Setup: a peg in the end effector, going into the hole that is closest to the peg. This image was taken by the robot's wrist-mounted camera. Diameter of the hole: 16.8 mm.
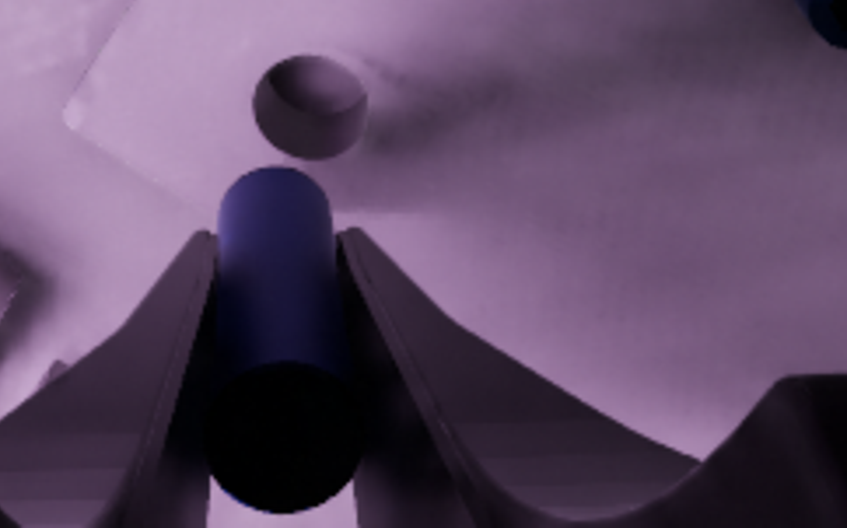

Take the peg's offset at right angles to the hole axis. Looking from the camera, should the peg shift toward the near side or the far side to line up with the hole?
Near side
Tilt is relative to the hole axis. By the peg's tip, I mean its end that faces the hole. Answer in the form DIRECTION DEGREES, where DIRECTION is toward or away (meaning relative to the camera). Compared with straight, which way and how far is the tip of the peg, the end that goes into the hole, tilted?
away 11
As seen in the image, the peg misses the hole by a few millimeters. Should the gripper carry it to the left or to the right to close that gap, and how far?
To the right, 1.9 mm
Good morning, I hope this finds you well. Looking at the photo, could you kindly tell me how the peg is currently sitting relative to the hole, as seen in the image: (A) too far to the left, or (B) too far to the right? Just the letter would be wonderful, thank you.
A
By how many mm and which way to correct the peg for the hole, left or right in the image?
1.9 mm right
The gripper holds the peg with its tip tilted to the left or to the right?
The tip is tilted to the left.
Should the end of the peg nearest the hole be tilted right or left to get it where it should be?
right
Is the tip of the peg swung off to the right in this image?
No.
